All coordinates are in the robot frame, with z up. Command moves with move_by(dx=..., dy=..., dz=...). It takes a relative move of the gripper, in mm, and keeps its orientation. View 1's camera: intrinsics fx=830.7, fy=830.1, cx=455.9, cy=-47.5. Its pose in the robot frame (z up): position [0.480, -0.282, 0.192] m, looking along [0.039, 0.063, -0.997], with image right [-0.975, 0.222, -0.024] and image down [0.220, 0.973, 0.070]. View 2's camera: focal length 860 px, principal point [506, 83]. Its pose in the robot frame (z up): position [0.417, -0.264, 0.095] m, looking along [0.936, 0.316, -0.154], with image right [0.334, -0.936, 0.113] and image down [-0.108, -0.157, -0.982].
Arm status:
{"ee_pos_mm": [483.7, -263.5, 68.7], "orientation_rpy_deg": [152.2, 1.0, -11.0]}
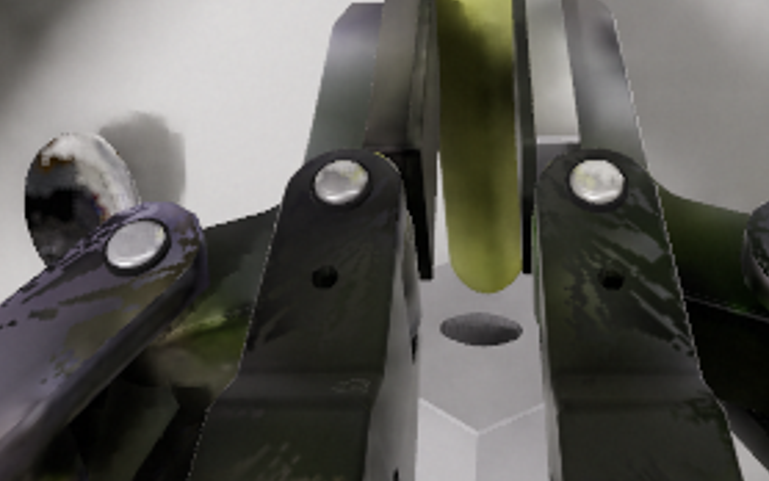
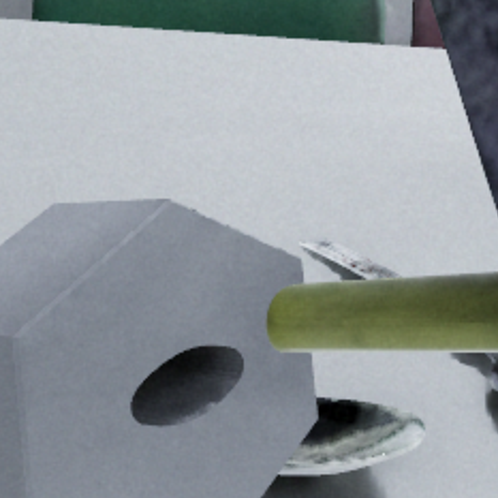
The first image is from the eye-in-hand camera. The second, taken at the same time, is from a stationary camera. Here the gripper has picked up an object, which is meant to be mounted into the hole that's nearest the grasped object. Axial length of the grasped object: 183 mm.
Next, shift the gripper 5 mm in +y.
move_by(dx=0.0, dy=5.0, dz=0.0)

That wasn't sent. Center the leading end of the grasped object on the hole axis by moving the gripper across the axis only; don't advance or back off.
move_by(dx=-0.1, dy=-2.7, dz=-9.0)

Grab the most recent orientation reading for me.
[152.2, 1.0, -11.0]
